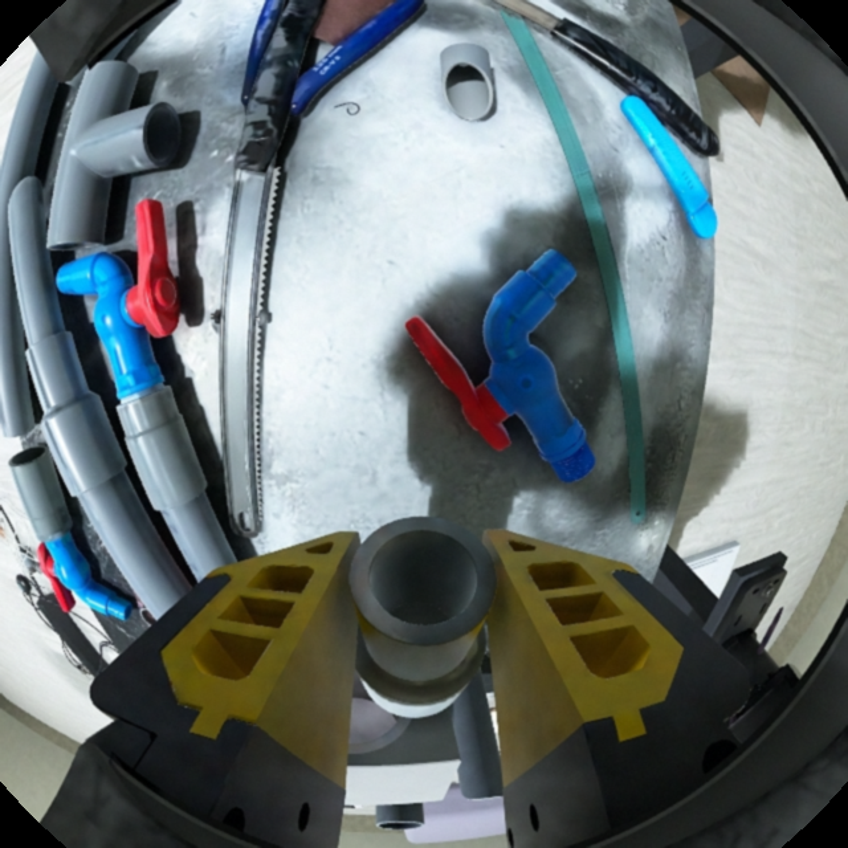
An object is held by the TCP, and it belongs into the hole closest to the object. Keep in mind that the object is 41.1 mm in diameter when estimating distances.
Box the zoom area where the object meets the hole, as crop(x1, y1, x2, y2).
crop(180, 428, 600, 848)
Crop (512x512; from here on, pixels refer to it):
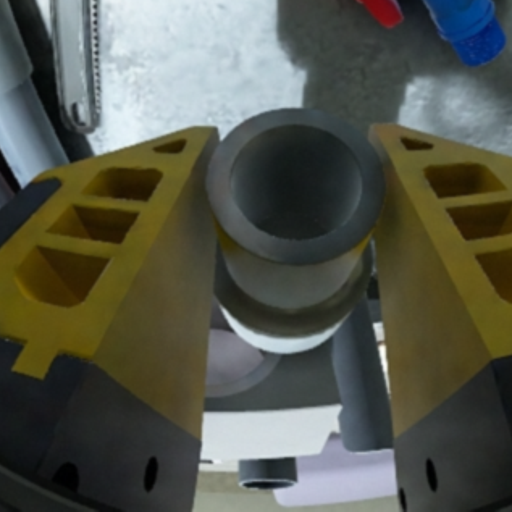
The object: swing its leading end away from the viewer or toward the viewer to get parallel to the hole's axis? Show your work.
If it were straight, the object would be seen about 35° from end-on
It's seen about 13° from end-on
Its rear end leans 35 - 13 = 22° toward the viewer, so its leading end points away from the viewer
Answer: Toward
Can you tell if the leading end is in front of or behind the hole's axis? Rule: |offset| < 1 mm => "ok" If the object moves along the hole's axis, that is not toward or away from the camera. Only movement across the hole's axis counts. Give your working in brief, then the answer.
Leading end at (284, 293), hole at (206, 329)
Gap along the axis ≈ 10.1 mm
Pushed straight in, it lands at (283, 309)
Its miss has a component of 22.5 px away from the viewer
Scale that way ≈ 2.41 px/mm
Offset = 22.5 / 2.41 = 9.3 mm
Answer: Behind
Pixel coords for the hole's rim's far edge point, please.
(210, 281)
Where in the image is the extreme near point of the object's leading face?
(288, 353)
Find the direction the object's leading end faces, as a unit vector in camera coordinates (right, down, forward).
[-0.05, 0.76, 0.64]
